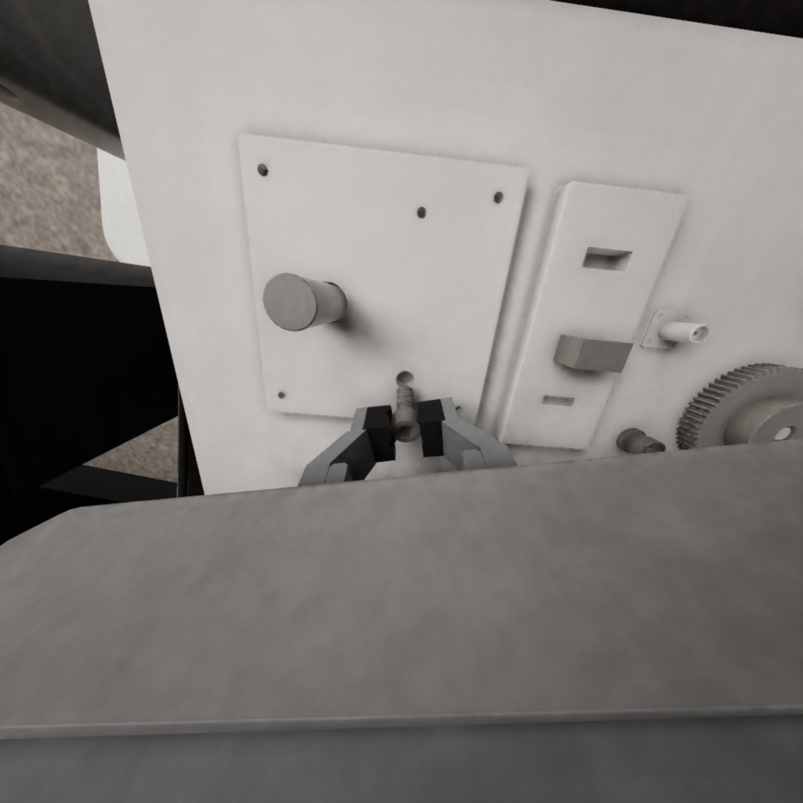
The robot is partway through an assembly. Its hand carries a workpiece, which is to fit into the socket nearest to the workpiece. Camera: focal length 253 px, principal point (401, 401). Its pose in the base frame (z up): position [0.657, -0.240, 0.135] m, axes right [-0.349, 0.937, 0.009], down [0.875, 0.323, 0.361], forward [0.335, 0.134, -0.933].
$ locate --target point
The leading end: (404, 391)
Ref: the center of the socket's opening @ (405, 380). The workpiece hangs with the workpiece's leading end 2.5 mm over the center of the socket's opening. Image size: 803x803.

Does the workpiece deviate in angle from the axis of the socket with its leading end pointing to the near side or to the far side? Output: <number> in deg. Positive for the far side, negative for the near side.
-16
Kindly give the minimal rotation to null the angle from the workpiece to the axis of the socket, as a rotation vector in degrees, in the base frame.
[6, -15, 0]
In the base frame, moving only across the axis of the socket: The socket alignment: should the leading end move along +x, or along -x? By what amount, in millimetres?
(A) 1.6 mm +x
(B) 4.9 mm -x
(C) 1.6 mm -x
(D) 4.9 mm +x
B
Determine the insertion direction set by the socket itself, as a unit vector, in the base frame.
[0.00, 0.00, -1.00]
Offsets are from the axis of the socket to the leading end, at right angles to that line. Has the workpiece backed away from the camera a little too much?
Yes
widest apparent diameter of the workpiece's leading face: 17 px
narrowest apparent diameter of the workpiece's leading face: 14 px
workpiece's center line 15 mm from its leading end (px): (405, 410)
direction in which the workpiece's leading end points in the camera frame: [-0.01, -0.60, 0.80]
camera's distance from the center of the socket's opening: 12.6 cm
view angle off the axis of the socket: 16 degrees
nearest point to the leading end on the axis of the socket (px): (405, 381)
